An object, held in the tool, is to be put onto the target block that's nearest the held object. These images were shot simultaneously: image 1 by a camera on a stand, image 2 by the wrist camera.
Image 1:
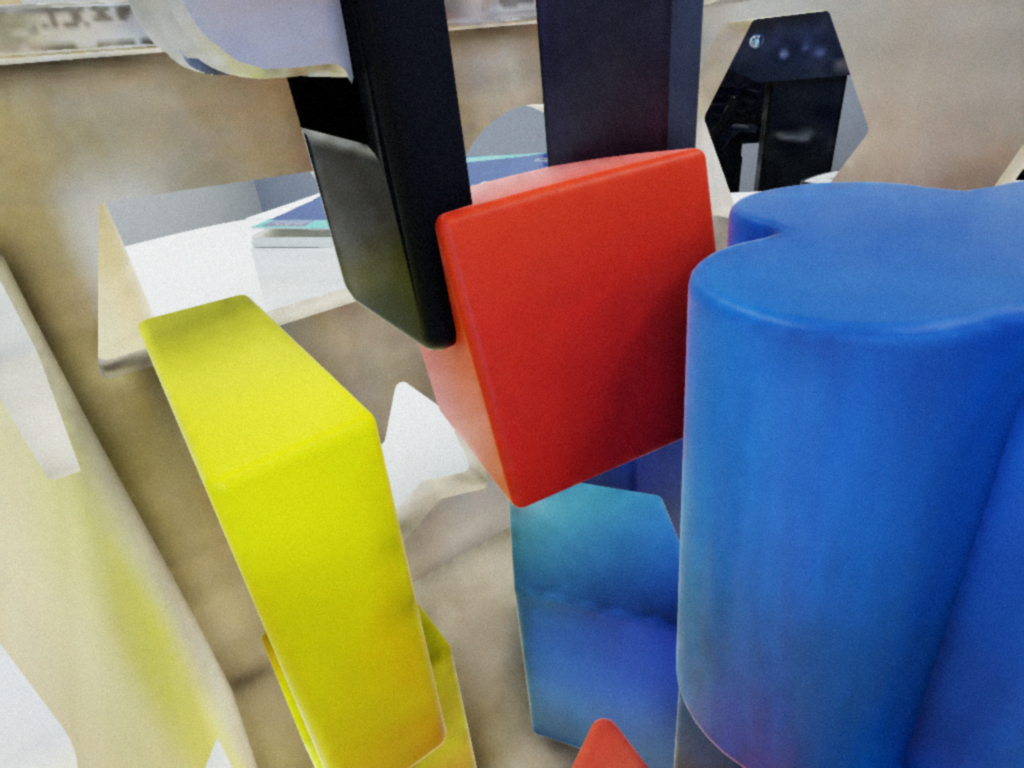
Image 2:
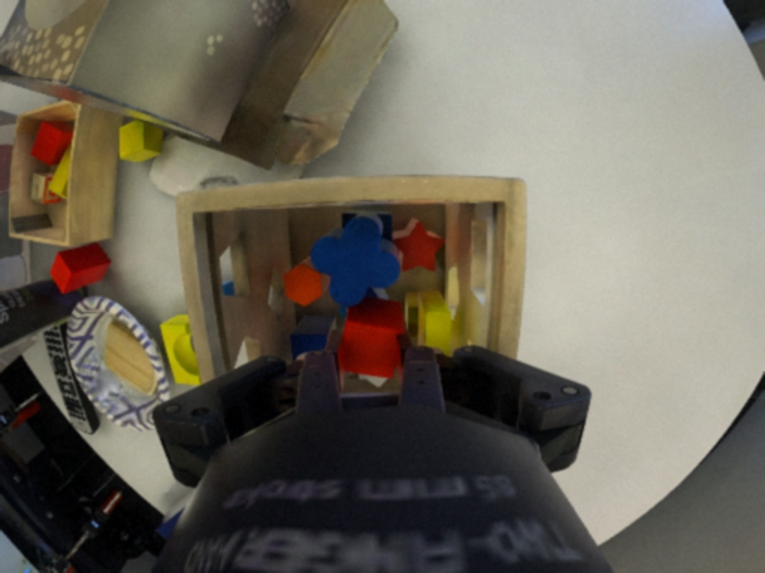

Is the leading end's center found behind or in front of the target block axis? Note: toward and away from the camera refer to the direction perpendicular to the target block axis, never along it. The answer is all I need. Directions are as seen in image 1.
In front

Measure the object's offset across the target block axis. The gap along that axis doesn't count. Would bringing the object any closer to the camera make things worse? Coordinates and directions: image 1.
Yes

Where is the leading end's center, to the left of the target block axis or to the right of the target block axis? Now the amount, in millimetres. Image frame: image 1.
Left, 2.1 mm

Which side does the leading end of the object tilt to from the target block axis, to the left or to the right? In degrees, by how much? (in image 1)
Right, 7 degrees

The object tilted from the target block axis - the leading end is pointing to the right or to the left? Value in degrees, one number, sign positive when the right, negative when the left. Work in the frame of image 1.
7

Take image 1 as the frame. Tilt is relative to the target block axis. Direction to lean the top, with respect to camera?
Toward the camera.

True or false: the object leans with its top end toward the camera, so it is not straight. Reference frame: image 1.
False

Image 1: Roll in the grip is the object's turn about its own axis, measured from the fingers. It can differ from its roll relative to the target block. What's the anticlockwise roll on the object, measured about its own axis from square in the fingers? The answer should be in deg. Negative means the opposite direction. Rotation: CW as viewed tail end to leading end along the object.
-13
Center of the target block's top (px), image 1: (590, 536)
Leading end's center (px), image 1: (570, 415)
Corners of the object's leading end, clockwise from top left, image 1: (438, 412), (605, 349), (736, 418), (517, 516)
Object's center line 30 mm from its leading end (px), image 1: (528, 189)
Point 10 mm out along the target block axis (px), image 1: (588, 491)
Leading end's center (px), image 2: (371, 320)
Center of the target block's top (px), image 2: (363, 312)
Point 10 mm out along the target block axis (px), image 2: (362, 317)
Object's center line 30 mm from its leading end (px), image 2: (371, 347)
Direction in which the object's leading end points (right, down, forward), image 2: [-0.04, -0.35, 0.94]
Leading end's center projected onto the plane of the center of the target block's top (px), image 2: (373, 305)
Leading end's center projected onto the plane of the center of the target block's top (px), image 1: (578, 572)
